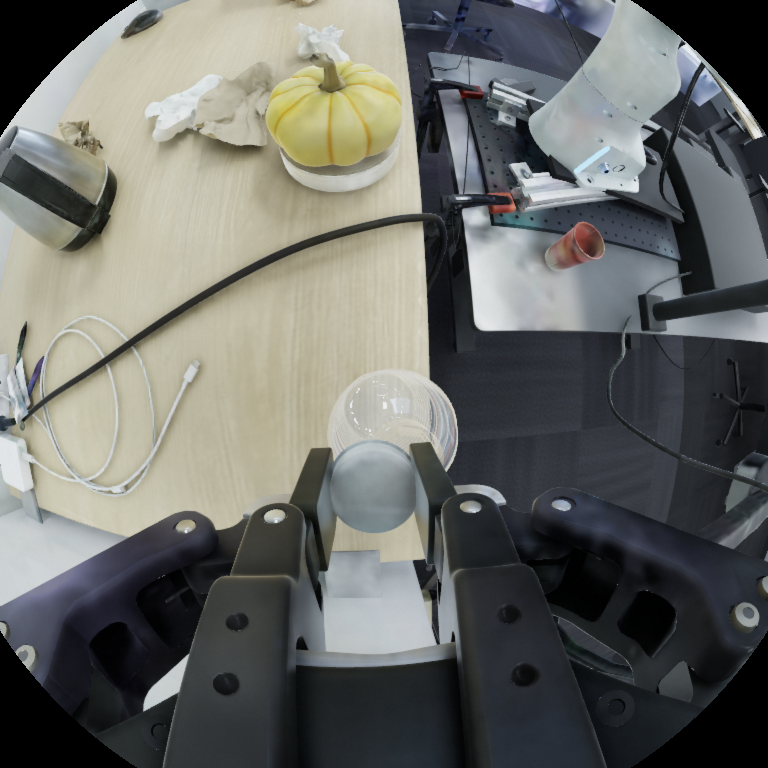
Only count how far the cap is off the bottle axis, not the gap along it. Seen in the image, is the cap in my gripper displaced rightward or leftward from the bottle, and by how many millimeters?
Leftward, 12.8 mm
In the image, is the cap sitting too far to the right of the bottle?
No
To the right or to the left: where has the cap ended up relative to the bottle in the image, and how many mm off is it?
To the left, 12.8 mm
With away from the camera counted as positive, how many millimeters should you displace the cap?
-2.4 mm
